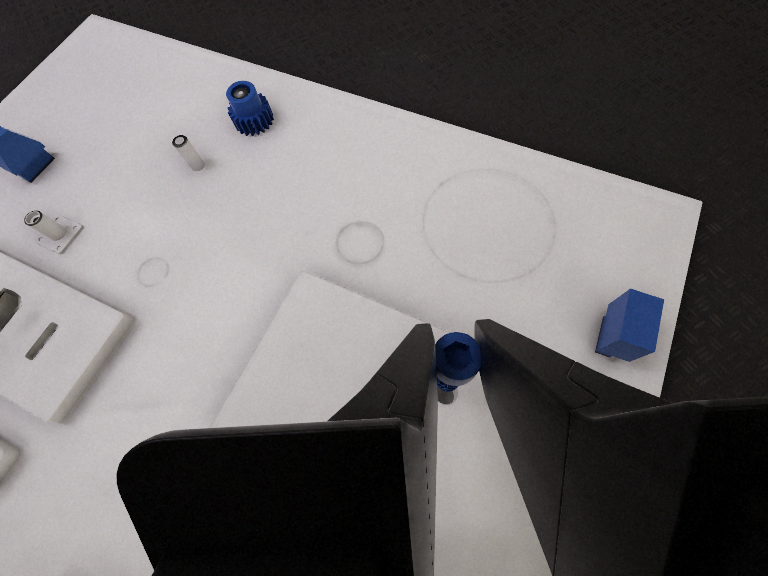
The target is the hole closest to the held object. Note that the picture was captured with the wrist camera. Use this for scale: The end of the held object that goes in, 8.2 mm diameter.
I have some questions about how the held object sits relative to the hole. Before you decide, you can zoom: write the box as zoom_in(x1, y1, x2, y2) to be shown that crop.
zoom_in(400, 340, 500, 440)
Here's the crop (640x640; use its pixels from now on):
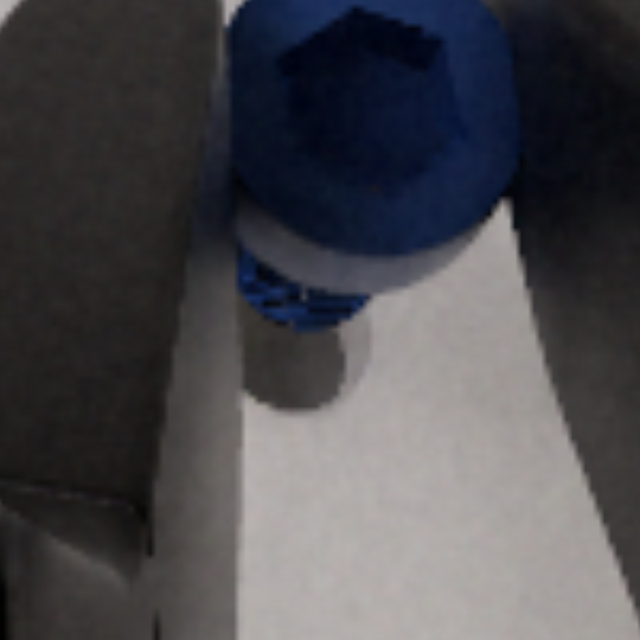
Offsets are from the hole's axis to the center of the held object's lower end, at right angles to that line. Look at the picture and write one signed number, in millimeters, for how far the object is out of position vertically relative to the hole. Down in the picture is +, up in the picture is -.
-1.0 mm
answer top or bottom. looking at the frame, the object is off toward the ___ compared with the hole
top
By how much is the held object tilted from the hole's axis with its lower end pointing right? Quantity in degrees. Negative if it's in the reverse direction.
-1
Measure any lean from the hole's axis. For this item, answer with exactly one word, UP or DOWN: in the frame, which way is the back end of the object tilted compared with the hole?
UP
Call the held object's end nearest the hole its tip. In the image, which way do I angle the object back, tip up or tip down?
Tip up
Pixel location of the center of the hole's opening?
[293, 332]
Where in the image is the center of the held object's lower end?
[303, 247]
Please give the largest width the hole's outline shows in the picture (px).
160 px
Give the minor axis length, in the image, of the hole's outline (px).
150 px
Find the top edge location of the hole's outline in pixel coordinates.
[288, 254]
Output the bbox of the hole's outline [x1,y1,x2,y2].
[215, 255, 370, 411]
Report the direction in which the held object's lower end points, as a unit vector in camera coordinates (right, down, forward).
[0.05, 0.42, 0.91]
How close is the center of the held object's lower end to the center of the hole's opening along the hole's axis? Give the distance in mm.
Unclear from nearly end-on: about 14 to 30 mm. A look from the side would help.
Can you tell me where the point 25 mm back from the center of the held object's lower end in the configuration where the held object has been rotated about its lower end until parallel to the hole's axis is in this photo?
[357, 148]
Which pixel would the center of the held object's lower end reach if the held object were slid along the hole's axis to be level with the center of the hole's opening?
[265, 315]
